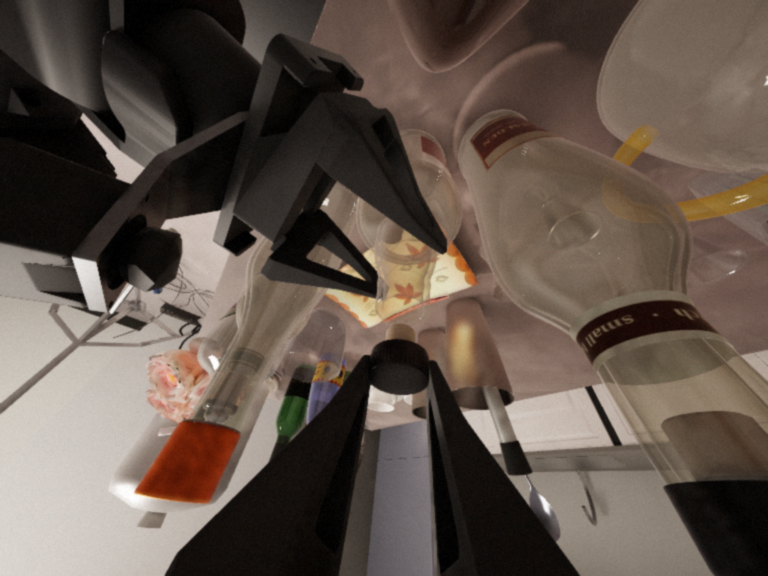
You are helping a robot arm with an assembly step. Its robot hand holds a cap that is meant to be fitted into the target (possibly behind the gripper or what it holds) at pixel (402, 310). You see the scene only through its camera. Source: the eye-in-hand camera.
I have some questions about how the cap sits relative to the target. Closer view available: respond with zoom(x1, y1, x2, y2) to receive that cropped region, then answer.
zoom(360, 270, 500, 410)
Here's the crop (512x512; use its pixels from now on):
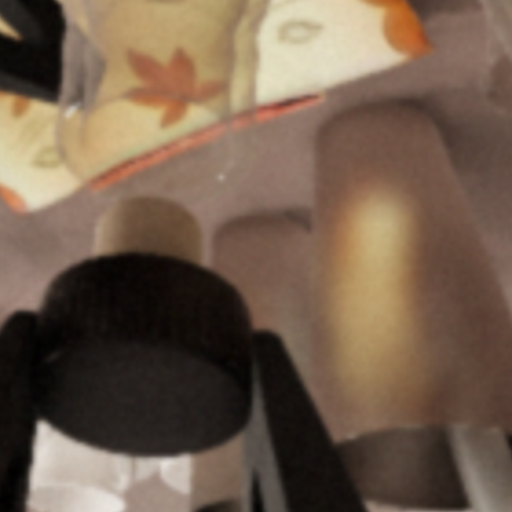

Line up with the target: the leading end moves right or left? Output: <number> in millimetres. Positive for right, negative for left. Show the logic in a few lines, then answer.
Leading end at [149, 228], target at [154, 149]
Gap along the axis ≈ 9.2 mm
Pushed straight in, it lands at [152, 178]
Its miss has a component of 0.6 px left
Scale that way ≈ 6.66 px/mm
Offset = 0.6 / 6.66 = 0.1 mm
Answer: 0.1

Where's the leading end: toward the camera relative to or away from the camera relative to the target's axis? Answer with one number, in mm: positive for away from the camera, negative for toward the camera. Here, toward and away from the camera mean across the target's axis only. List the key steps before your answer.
Leading end at [149, 228], target at [154, 149]
Gap along the axis ≈ 9.2 mm
Pushed straight in, it lands at [152, 178]
Its miss has a component of 28.5 px away from the camera
Scale that way ≈ 4.1 px/mm
Offset = 28.5 / 4.1 = 7.0 mm
Answer: 7.0

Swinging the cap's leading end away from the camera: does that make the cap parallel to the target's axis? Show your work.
Leading end at [149, 228]
20 mm back along its center line: [142, 351]
If it were straight, that would be at [141, 359]
The difference has a component of 7.4 px toward the camera
At about 3.53 px/mm, that's 7.4 / 3.53 = 2.1 mm
Its back end leans asin(2.1 / 20) = 6° that way, so its leading end points away from the camera
Answer: no
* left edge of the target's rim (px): [77, 144]
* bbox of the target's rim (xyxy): [77, 97, 233, 195]
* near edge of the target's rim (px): [157, 97]
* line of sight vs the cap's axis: 50 degrees
